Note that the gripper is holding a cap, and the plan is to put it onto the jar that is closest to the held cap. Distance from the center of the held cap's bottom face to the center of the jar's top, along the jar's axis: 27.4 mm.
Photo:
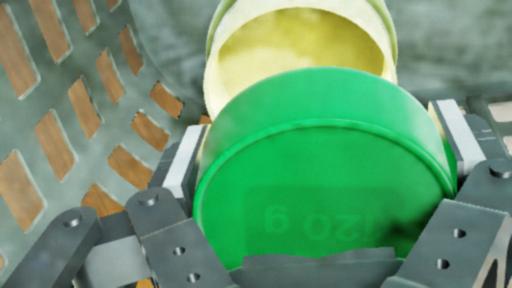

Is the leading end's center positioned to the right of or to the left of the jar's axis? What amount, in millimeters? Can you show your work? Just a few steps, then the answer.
Leading end at (320, 172), jar at (298, 94)
Gap along the axis ≈ 27.4 mm
Pushed straight on, it lands at (318, 121)
Its miss has a component of 20.2 px to the right
Scale that way ≈ 3.1 px/mm
Offset = 20.2 / 3.1 = 6.5 mm
Final answer: Right, 6.5 mm
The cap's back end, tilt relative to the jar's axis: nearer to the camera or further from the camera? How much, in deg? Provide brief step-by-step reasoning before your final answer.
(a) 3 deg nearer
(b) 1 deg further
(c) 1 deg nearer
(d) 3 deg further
If it were straight, the cap would be seen about 38° from end-on
It's seen about 39° from end-on
Its back end leans 39 - 38 = 1° further from the camera, so its leading end points nearer to the camera
Final answer: b
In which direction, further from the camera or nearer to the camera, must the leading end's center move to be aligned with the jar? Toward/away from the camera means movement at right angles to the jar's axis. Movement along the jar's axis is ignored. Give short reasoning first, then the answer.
Leading end at (320, 172), jar at (298, 94)
Gap along the axis ≈ 27.4 mm
Pushed straight on, it lands at (318, 121)
Its miss has a component of 26.3 px further from the camera
Scale that way ≈ 2.65 px/mm
Offset = 26.3 / 2.65 = 9.9 mm
Final answer: Nearer
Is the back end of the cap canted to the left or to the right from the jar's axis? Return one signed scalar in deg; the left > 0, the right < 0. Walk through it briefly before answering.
Leading end at (320, 172)
20 mm back along its center line: (321, 221)
If it were straight, that would be at (321, 219)
The difference has a component of 0.6 px to the right
At about 3.92 px/mm, that's 0.6 / 3.92 = 0.2 mm
Its back end leans asin(0.2 / 20) = 1° that way, so its leading end points to the left
Final answer: -1
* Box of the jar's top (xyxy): [204, 1, 396, 170]
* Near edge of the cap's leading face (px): (322, 65)
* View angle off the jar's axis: 30 deg
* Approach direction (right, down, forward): [0.08, -0.57, 0.82]
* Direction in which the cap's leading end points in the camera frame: [0.07, -0.59, 0.80]
